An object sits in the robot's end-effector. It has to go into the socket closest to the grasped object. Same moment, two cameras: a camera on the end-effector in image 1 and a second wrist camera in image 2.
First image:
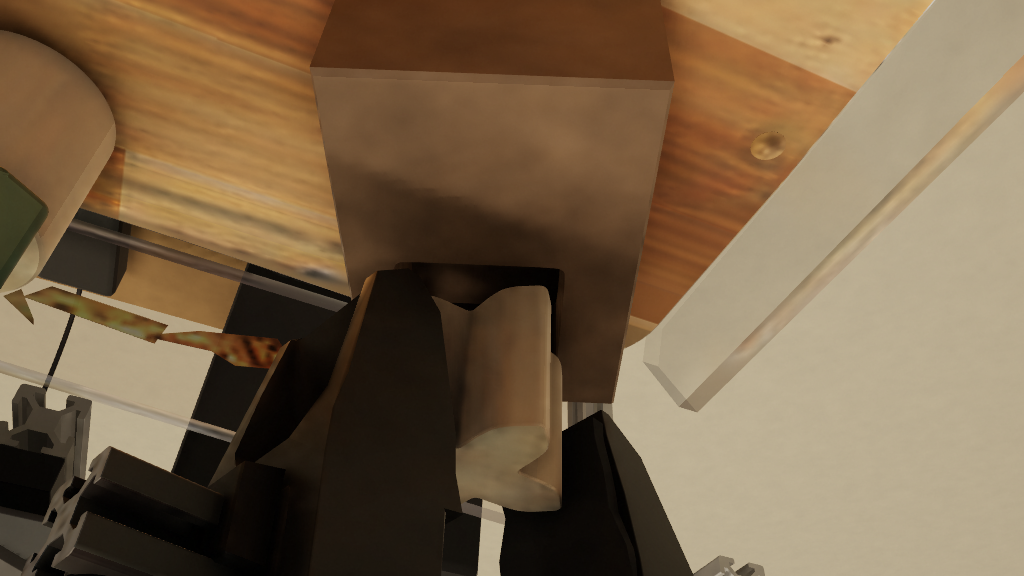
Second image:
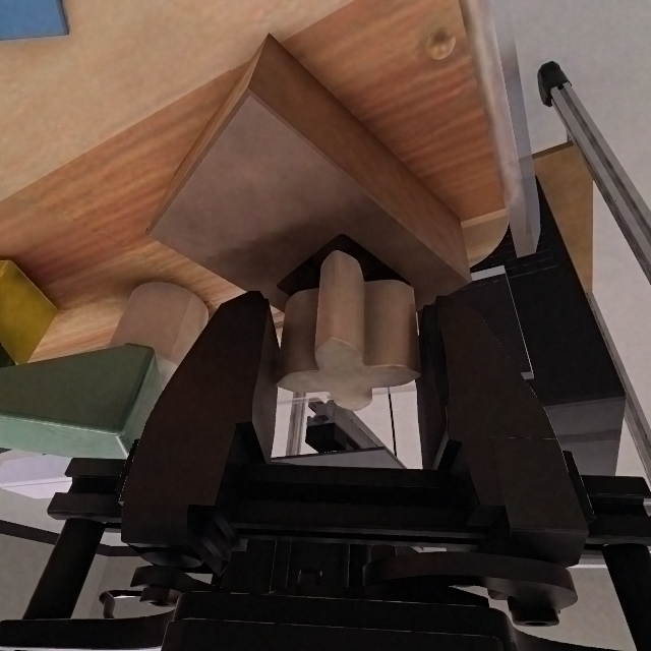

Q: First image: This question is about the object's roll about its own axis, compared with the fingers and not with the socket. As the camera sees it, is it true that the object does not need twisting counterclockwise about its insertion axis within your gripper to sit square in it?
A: No
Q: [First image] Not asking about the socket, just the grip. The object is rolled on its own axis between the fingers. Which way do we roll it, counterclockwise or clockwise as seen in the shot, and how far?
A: Counterclockwise, 34.8°
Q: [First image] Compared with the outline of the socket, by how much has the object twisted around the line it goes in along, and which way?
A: Anticlockwise, 9.3°.
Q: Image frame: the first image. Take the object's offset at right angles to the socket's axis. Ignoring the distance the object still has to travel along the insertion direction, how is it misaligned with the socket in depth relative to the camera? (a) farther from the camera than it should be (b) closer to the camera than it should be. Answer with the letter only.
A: a
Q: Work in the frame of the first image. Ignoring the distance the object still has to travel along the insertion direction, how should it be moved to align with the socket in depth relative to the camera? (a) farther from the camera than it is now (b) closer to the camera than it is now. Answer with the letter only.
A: b
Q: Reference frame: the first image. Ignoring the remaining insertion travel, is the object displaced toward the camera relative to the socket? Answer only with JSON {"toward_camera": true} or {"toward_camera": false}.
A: {"toward_camera": false}
